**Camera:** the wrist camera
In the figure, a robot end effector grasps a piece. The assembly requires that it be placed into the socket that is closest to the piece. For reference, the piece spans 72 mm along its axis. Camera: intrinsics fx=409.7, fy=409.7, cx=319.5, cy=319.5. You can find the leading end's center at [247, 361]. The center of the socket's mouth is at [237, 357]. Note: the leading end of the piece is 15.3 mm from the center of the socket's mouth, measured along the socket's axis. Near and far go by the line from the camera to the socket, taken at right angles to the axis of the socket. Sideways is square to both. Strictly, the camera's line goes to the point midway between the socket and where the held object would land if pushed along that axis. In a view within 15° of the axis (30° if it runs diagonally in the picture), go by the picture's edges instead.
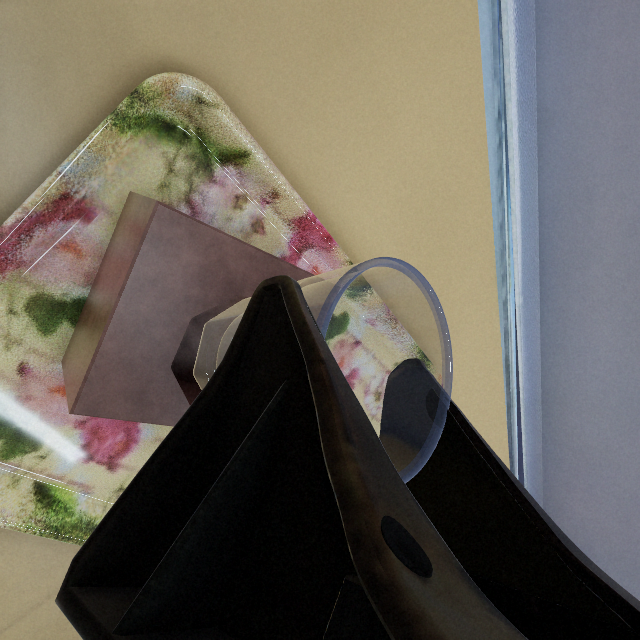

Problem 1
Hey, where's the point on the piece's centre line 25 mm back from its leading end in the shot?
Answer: [287, 363]
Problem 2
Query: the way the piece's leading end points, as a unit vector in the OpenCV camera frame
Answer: [-0.70, 0.03, 0.71]
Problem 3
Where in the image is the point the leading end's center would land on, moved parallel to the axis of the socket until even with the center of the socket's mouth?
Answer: [232, 347]
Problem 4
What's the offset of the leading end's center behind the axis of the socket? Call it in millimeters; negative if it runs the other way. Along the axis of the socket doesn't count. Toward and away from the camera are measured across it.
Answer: -5.2
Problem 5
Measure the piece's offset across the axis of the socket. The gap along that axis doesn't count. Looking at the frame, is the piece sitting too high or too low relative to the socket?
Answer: Too high
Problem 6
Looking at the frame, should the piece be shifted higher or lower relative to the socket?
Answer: Lower
